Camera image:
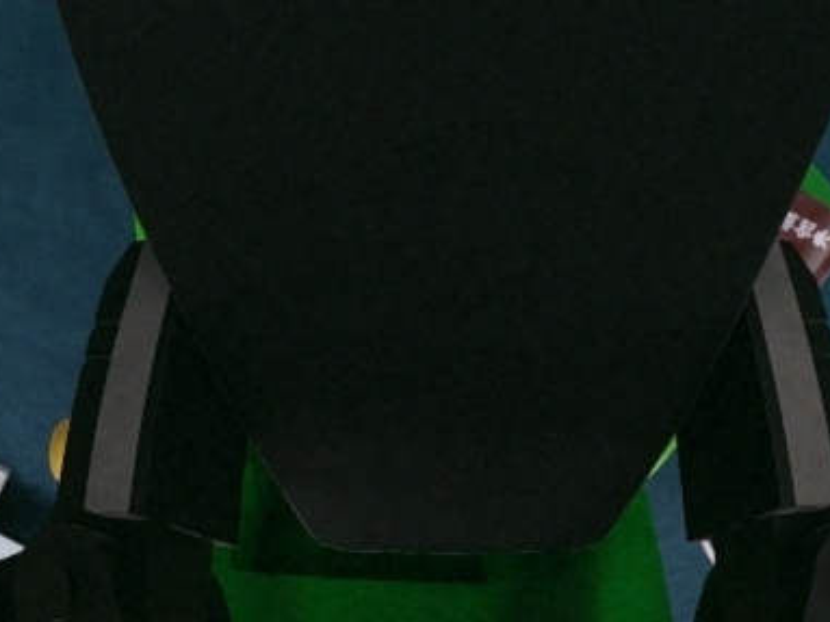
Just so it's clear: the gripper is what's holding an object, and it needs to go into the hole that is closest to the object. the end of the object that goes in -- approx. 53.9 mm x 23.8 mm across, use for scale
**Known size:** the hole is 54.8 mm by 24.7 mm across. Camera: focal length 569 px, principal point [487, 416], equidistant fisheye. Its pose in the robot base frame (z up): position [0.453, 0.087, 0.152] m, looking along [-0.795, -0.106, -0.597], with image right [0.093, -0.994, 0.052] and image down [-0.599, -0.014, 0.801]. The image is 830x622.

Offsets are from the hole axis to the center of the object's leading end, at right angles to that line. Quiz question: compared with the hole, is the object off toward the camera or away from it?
Away from it
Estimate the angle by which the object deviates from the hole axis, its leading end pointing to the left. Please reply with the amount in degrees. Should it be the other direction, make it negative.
-8
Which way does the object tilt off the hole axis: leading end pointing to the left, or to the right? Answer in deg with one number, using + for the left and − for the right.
-8
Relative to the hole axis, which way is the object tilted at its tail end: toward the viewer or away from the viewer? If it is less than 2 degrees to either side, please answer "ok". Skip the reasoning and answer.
toward
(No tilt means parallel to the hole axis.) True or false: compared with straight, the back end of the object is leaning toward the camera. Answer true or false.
true
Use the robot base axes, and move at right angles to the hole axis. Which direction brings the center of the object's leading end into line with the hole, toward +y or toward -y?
+y
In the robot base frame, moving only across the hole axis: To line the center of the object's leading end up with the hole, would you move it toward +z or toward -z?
+z
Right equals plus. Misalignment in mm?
17 mm
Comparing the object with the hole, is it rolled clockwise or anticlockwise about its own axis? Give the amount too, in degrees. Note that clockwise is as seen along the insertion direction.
1 degree clockwise
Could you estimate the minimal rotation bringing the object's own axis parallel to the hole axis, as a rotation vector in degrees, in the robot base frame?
[0, 4, -8]
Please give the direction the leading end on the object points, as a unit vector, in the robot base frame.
[-1.00, -0.06, -0.06]
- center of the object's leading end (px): [460, 498]
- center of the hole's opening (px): [368, 522]
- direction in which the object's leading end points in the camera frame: [-0.04, 0.55, 0.84]
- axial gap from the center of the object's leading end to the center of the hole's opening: 8 mm
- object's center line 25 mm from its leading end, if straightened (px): [481, 421]
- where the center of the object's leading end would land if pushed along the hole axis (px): [454, 517]
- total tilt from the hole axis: 9 degrees
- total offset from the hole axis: 17 mm
